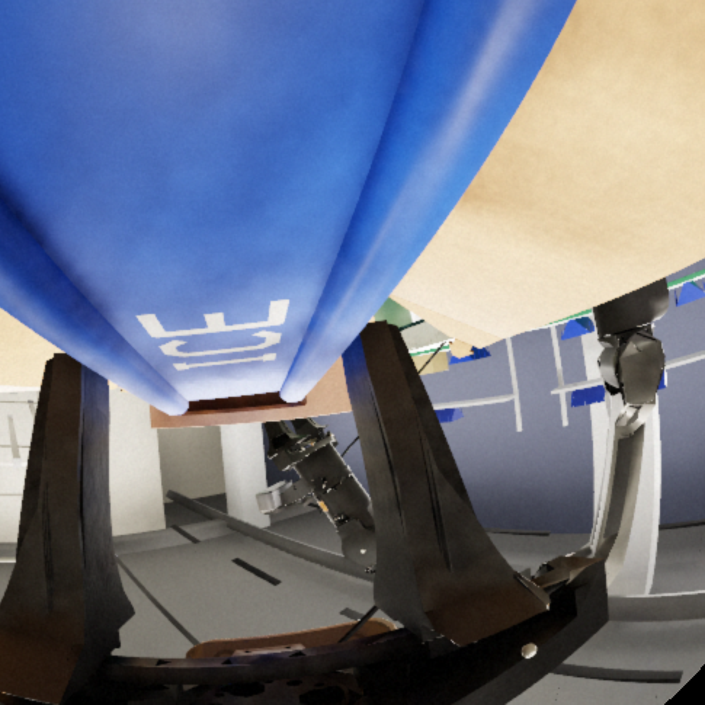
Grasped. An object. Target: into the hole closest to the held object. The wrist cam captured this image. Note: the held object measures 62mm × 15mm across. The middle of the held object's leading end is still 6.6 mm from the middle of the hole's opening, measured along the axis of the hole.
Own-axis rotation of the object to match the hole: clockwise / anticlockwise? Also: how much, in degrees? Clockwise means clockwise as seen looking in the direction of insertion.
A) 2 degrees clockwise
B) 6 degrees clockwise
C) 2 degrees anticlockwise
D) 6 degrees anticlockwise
A

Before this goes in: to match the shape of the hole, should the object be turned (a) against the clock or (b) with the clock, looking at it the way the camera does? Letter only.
b

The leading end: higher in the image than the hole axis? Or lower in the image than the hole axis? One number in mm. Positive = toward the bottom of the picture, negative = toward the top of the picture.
-0.8

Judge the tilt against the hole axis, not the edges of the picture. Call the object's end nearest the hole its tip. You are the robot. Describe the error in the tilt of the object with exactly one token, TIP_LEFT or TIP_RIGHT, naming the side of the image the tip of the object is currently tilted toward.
TIP_RIGHT

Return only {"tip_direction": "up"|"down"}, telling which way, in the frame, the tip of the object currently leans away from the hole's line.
{"tip_direction": "down"}

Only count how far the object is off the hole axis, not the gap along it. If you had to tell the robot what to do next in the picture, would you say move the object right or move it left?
I'd say move it right.
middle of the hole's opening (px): (239, 395)
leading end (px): (233, 393)
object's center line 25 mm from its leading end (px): (231, 384)
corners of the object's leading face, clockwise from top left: (165, 384), (298, 369), (302, 400), (167, 415)
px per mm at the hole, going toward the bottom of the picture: 2.1
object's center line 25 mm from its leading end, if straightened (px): (233, 394)
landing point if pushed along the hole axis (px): (233, 393)
